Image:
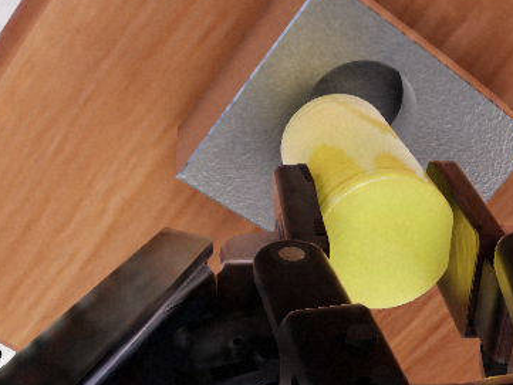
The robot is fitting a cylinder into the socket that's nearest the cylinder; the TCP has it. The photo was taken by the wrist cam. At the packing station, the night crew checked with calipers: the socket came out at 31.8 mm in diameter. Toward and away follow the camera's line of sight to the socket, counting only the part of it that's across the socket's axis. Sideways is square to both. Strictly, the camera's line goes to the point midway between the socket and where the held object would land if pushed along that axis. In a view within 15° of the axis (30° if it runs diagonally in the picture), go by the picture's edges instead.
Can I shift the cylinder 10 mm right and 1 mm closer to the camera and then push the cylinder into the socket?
Not yet. Tilt the cylinder's tail end 2° left and 4° farther from the camera, pivoting on its leading end. Then make that move, and push it straight in.
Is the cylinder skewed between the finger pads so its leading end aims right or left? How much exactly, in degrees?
Left, 1°
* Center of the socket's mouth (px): (361, 116)
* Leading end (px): (335, 146)
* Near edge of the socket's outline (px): (337, 66)
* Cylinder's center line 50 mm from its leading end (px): (375, 224)
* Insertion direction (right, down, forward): [-0.05, -0.43, 0.90]
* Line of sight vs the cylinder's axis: 21°
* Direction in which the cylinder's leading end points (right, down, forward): [-0.04, -0.35, 0.94]
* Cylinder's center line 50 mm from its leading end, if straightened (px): (374, 242)
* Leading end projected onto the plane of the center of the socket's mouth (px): (331, 135)
